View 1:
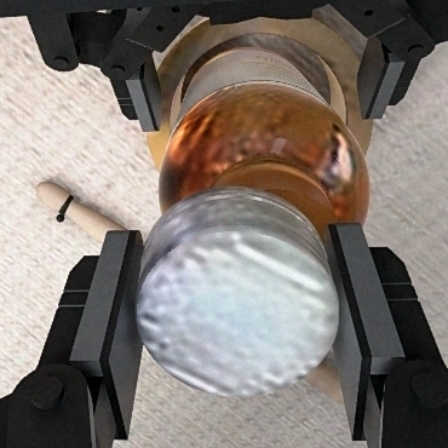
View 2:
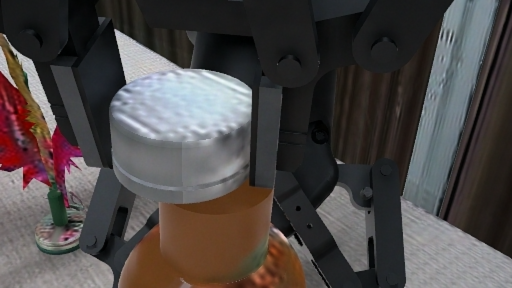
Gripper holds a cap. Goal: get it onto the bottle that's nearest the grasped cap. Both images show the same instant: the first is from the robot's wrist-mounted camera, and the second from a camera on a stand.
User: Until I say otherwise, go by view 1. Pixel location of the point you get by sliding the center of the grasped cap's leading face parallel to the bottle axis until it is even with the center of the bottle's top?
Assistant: (233, 257)
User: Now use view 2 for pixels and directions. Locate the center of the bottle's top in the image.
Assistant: (216, 177)
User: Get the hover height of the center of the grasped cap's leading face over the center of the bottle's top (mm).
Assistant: 5.8 mm
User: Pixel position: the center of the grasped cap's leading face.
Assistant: (186, 156)
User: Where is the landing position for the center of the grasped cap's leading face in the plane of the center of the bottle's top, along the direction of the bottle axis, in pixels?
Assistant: (186, 173)
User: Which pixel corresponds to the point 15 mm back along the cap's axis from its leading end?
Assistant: (183, 112)
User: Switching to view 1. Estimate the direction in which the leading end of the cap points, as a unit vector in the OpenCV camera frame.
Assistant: [0.08, -0.39, 0.92]
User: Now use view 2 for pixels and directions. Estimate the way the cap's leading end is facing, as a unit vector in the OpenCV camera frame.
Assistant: [-0.04, 0.82, 0.57]
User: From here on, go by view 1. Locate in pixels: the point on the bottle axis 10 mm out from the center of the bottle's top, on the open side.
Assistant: (275, 280)
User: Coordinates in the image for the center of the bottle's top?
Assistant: (273, 258)
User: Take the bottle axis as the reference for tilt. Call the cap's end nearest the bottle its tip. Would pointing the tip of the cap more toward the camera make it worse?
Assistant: Yes
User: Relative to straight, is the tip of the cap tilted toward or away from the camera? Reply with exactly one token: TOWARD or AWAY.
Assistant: TOWARD
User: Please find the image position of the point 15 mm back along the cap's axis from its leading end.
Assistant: (233, 309)
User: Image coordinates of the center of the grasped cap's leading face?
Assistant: (233, 269)
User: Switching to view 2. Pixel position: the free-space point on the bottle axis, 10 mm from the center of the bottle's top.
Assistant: (216, 148)
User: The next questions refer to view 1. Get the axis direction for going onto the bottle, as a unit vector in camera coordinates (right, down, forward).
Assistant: [0.10, -0.33, 0.94]
